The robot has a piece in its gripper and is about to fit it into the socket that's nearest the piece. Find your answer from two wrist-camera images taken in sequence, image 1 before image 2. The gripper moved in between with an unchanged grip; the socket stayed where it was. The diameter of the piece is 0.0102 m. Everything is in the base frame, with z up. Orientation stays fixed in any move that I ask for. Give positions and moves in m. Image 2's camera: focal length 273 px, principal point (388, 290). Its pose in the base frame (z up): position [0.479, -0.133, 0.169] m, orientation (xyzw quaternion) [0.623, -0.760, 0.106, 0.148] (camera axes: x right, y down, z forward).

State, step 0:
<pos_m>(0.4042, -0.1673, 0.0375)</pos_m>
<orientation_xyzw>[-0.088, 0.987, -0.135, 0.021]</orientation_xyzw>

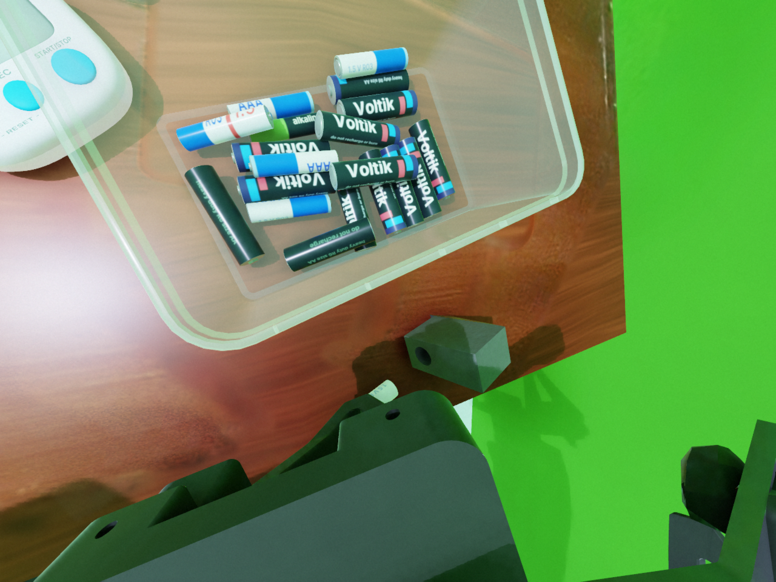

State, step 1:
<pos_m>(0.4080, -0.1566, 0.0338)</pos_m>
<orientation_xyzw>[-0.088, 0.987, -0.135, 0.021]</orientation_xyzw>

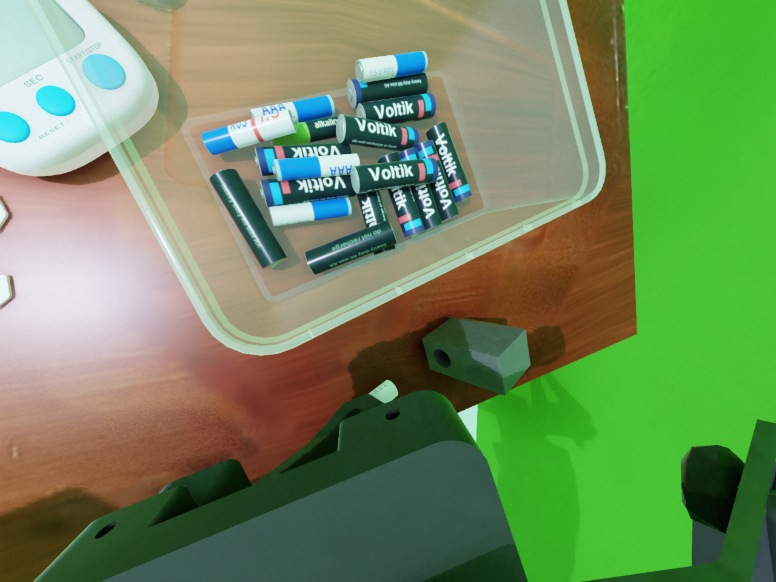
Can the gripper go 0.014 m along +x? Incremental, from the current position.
(0.0140, 0.0000, 0.0000)
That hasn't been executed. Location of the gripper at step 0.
(0.4042, -0.1673, 0.0375)
